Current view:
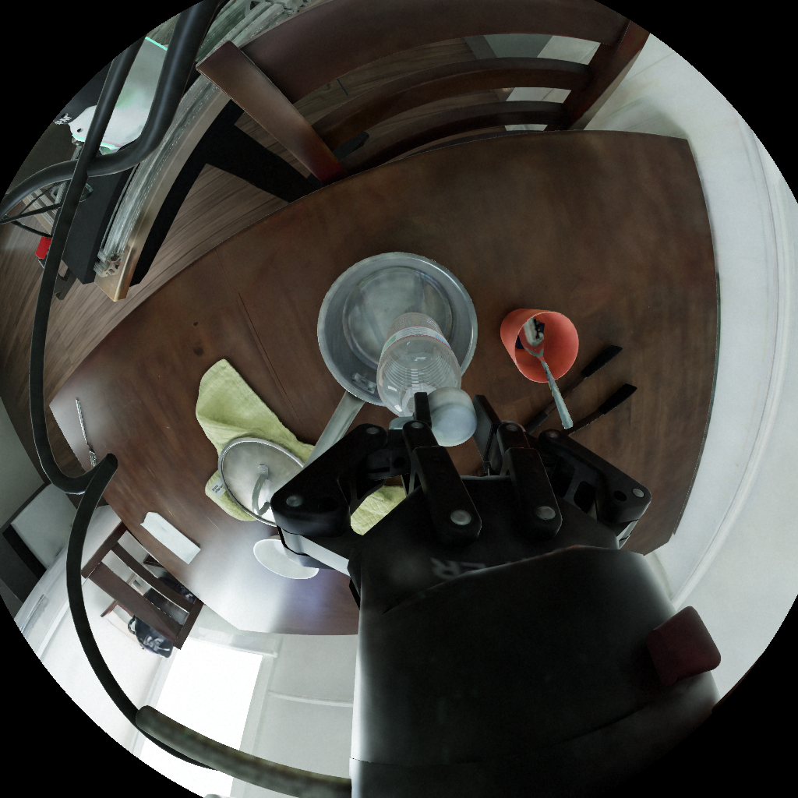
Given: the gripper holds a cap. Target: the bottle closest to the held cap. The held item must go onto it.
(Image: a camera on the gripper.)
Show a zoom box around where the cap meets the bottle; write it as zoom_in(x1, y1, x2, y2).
zoom_in(360, 300, 520, 460)
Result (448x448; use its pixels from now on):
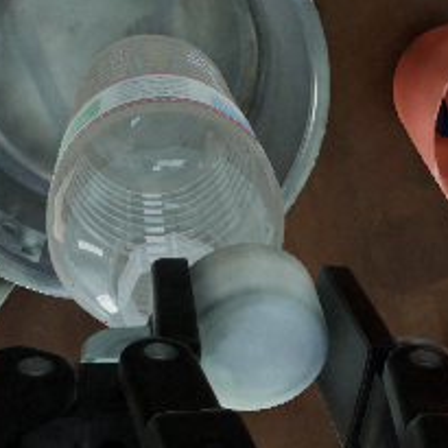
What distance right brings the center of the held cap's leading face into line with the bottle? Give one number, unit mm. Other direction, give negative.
-14.2
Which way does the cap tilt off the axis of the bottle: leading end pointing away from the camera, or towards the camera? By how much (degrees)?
towards, 7 deg
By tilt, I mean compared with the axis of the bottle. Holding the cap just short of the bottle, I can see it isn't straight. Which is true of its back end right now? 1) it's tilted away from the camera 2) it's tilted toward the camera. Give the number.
1
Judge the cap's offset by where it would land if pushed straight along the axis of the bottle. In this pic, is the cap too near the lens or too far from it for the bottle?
Too near
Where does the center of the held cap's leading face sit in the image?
x=243, y=305
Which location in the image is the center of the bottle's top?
x=175, y=307
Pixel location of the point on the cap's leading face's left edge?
x=172, y=319
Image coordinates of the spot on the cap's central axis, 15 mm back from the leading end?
x=253, y=348
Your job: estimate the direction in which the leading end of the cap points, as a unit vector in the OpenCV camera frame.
[0.00, -0.52, 0.85]
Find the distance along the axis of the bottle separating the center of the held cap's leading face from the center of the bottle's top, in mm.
9.4 mm
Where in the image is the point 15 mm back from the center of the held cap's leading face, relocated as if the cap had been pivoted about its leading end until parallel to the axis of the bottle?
x=253, y=341
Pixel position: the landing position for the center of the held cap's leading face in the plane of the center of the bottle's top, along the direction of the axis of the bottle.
x=238, y=286
